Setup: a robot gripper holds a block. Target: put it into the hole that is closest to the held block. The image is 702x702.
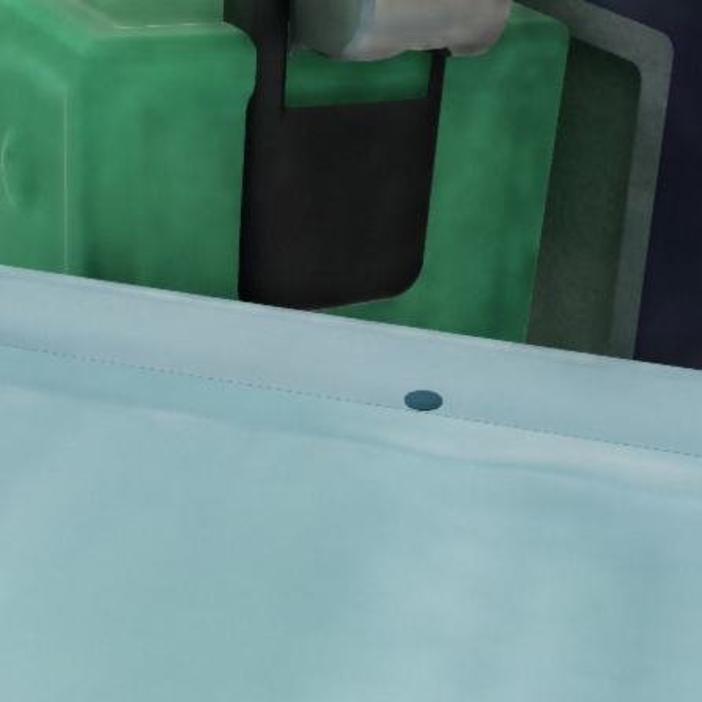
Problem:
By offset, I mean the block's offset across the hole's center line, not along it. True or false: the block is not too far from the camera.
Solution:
False
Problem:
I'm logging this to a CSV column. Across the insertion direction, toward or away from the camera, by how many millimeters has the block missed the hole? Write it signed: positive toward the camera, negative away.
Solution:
-3.3
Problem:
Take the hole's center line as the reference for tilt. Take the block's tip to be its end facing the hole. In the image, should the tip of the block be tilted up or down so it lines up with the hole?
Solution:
up
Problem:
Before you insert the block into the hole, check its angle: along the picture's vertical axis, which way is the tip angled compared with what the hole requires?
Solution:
Down
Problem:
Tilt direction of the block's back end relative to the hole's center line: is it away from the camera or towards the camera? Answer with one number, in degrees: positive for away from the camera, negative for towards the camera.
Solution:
-0.7
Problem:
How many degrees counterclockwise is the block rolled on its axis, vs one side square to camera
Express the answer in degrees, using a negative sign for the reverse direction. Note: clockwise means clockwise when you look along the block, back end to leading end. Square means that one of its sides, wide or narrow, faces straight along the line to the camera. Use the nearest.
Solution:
-22.6
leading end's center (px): [407, 187]
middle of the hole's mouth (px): [462, 226]
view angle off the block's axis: 56.3°
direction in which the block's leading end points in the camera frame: [0.79, -0.21, 0.57]
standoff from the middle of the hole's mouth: 4.6 mm
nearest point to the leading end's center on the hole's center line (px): [432, 233]
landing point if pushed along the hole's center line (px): [438, 181]
